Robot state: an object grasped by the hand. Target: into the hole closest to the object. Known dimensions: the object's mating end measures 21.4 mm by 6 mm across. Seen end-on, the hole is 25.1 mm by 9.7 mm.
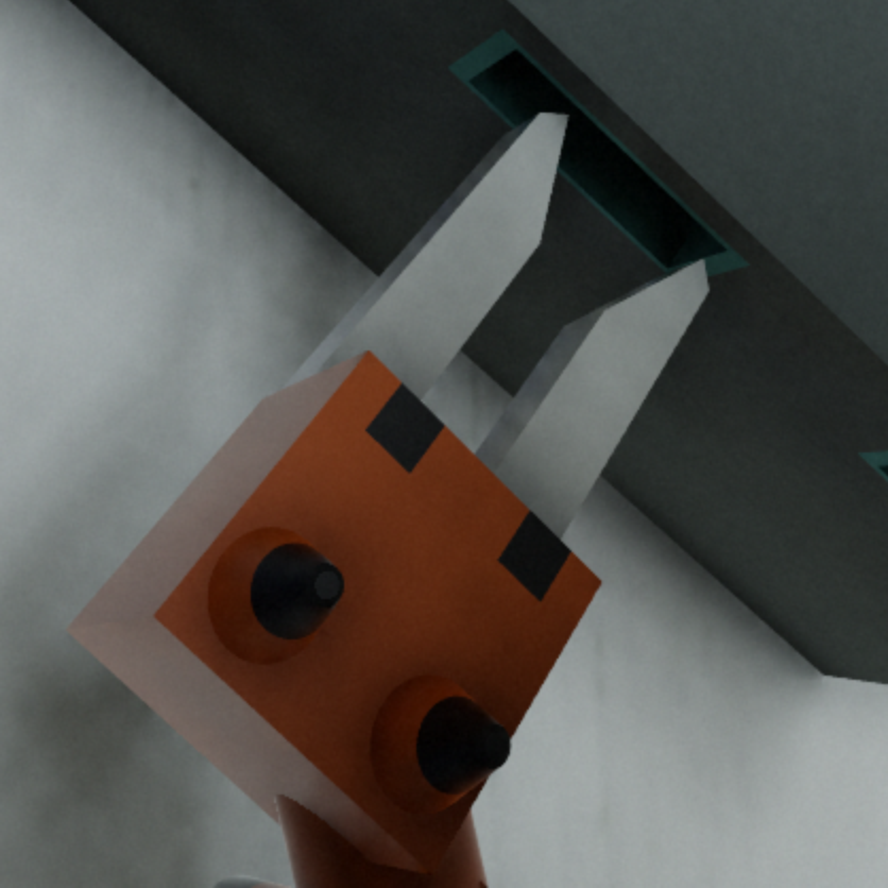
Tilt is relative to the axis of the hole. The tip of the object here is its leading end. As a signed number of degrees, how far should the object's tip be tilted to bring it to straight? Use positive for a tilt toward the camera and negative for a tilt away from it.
+8°

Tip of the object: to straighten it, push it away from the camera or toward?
Toward

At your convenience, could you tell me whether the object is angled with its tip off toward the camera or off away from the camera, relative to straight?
Away

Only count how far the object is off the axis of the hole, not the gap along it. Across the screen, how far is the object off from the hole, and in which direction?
3 mm to the right

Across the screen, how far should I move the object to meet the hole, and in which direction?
3 mm to the left
